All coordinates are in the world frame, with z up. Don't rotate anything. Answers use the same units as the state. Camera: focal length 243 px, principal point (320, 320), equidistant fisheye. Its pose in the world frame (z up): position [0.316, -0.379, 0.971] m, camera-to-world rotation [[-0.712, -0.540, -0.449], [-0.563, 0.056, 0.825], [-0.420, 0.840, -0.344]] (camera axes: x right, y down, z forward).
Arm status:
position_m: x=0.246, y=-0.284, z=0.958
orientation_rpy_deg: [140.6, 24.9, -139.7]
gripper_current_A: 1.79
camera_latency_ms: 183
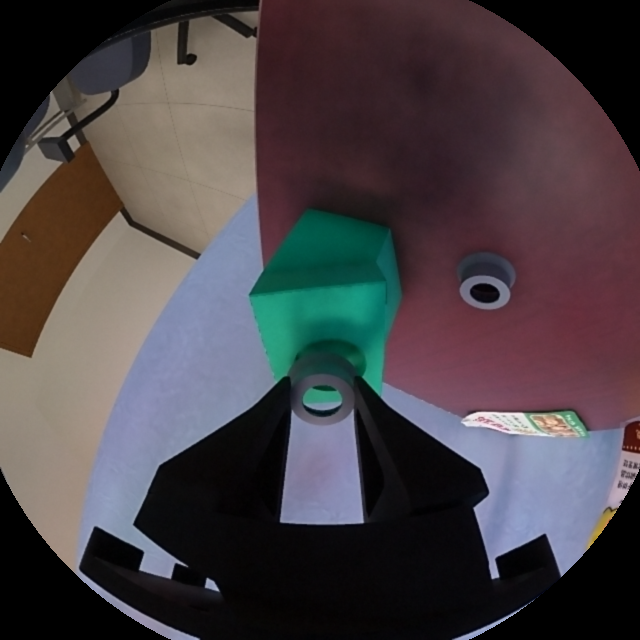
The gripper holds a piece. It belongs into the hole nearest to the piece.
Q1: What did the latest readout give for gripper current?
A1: 1.79 A
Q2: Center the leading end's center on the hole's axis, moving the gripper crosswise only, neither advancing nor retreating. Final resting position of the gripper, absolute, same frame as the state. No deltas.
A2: x=0.246, y=-0.289, z=0.954
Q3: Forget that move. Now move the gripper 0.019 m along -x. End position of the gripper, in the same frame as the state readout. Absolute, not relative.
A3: x=0.227, y=-0.284, z=0.958
